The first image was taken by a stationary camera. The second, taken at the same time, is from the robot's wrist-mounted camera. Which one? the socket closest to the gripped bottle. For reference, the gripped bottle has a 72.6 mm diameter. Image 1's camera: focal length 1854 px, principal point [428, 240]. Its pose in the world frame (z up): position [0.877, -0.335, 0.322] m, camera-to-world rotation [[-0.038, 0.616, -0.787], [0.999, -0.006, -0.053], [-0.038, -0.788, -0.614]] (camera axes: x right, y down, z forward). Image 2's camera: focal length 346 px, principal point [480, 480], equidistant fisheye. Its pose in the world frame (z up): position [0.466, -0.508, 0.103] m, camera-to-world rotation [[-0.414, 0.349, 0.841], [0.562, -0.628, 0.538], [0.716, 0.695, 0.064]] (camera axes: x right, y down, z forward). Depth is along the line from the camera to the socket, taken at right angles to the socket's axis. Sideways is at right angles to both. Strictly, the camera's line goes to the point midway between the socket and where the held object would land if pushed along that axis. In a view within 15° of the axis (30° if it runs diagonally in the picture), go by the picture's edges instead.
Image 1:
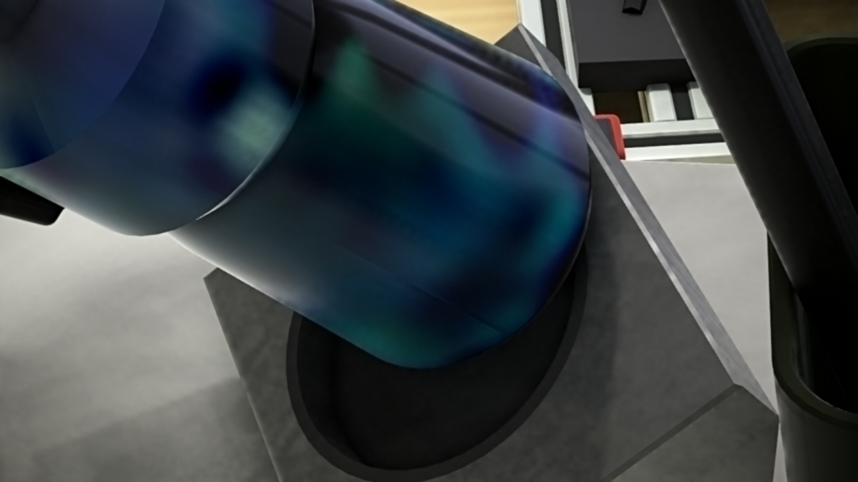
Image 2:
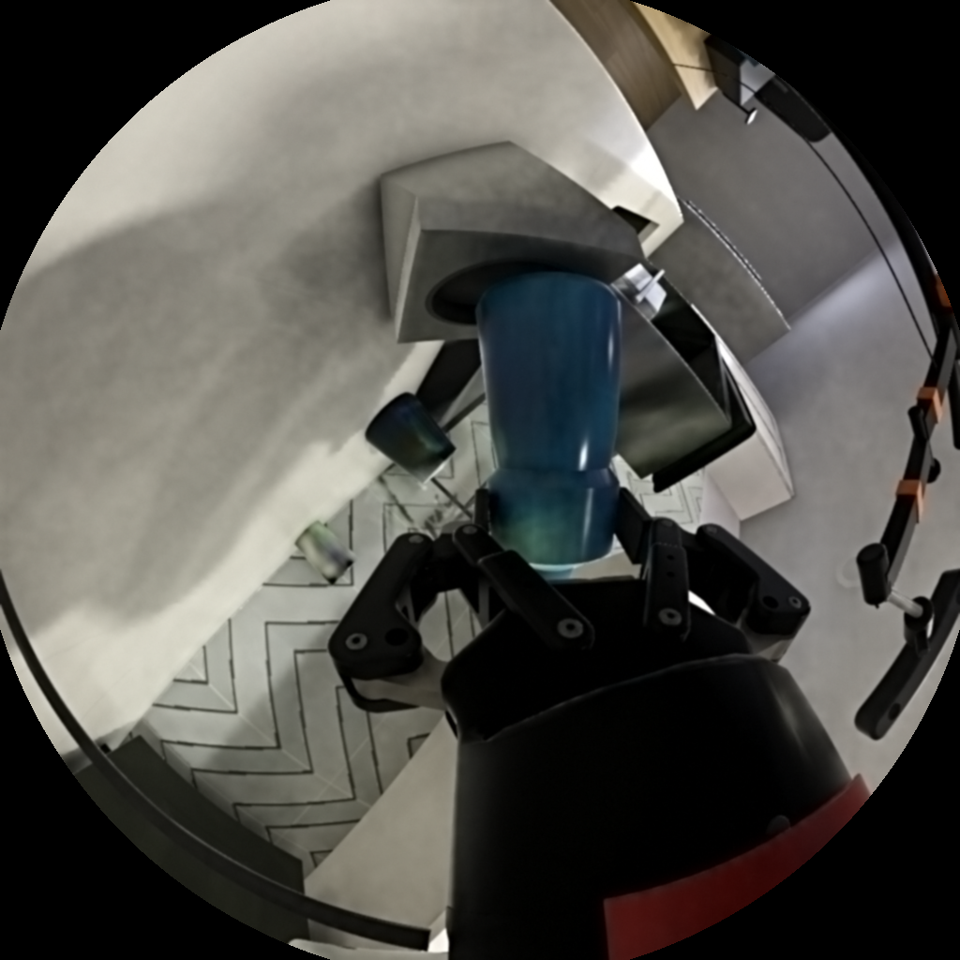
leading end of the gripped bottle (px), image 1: [464, 215]
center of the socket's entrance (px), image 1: [429, 313]
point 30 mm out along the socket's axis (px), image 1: [351, 258]
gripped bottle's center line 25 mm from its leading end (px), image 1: [394, 179]
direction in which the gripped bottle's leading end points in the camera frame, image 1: [0.60, 0.29, 0.75]
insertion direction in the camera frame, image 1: [0.55, 0.41, 0.73]
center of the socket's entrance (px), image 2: [503, 297]
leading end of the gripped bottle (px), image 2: [548, 301]
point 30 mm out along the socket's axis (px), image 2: [512, 351]
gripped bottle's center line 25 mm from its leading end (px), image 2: [550, 347]
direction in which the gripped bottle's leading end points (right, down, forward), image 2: [-0.02, -0.99, -0.11]
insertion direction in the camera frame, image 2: [-0.14, -0.99, -0.07]
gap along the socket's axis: 0.65 cm
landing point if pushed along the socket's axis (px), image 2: [545, 290]
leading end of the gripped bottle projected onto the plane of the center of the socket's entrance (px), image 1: [479, 227]

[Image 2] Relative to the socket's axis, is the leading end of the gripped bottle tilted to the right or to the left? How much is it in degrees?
8° right

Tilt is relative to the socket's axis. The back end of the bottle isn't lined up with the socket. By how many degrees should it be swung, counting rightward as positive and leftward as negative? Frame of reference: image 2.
+8°

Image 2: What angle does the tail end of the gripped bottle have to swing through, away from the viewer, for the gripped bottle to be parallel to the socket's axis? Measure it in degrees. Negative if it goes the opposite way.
-1

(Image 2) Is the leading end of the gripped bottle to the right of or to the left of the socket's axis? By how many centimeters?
2.21 cm right

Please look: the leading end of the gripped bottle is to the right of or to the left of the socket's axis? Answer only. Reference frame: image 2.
right
